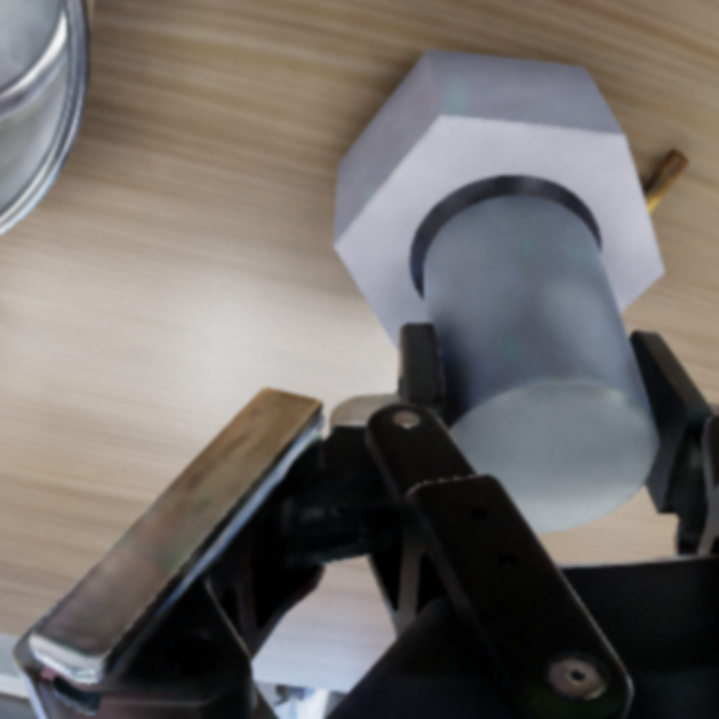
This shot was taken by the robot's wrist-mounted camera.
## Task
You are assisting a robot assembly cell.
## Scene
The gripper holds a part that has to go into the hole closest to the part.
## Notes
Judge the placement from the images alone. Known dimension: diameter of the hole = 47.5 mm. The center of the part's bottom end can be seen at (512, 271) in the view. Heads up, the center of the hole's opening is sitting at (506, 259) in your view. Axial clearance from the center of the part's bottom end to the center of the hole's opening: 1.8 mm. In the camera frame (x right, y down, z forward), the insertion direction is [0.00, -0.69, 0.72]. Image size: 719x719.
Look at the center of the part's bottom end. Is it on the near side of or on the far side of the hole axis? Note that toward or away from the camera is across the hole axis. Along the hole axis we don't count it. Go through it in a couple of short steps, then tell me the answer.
Leading end at (512, 271), hole at (506, 259)
Gap along the axis ≈ 1.8 mm
Pushed straight in, it lands at (511, 267)
Its miss has a component of 8.5 px to the far side
Scale that way ≈ 3.26 px/mm
Offset = 8.5 / 3.26 = 2.6 mm
So: far side
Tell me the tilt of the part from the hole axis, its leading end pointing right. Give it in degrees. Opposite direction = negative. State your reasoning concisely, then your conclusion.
Leading end at (512, 271)
50 mm back along its center line: (539, 420)
If it were straight, that would be at (545, 423)
The difference has a component of 5.4 px left
At about 5.03 px/mm, that's 5.4 / 5.03 = 1.1 mm
Its tail end leans asin(1.1 / 50) = 1° that way, so its leading end points right
So: +1
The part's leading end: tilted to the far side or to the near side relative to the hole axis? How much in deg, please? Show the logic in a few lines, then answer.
Leading end at (512, 271)
50 mm back along its center line: (539, 420)
If it were straight, that would be at (545, 423)
The difference has a component of 4.3 px to the near side
At about 3.34 px/mm, that's 4.3 / 3.34 = 1.3 mm
Its tail end leans asin(1.3 / 50) = 1° that way, so its leading end points to the far side
So: 1° to the far side
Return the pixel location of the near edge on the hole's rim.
(487, 177)
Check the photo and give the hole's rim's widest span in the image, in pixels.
193
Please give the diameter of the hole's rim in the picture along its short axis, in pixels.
156
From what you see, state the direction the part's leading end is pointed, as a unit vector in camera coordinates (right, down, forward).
[0.03, -0.68, 0.73]
